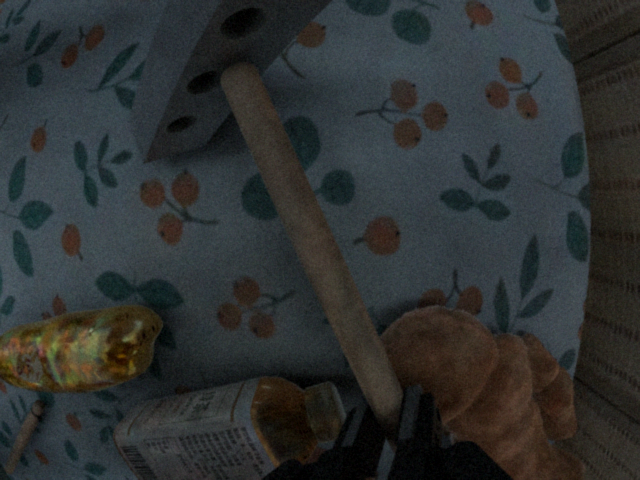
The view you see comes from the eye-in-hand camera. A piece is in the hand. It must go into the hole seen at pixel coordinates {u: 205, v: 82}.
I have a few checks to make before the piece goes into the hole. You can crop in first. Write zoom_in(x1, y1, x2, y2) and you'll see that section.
zoom_in(150, 20, 350, 220)
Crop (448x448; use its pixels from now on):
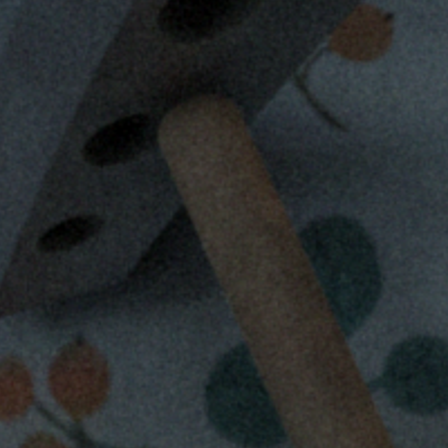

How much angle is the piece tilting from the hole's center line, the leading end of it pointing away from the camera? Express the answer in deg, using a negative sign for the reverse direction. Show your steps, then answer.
If it were straight, the piece would be seen about 62° from end-on
It's seen about 61° from end-on
Its tail end leans 62 - 61 = 1° nearer to the camera, so its leading end points further from the camera
Answer: 1

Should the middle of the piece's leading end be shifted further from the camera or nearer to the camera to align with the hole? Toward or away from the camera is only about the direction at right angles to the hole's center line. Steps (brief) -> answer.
Leading end at (190, 108), hole at (123, 140)
Gap along the axis ≈ 1.1 mm
Pushed straight in, it lands at (188, 104)
Its miss has a component of 8.0 px nearer to the camera
Scale that way ≈ 2.32 px/mm
Offset = 8.0 / 2.32 = 3.4 mm
Answer: Further
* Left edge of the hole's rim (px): (82, 160)
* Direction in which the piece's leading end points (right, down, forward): [-0.42, -0.91, -0.07]
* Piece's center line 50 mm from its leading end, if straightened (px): (291, 338)
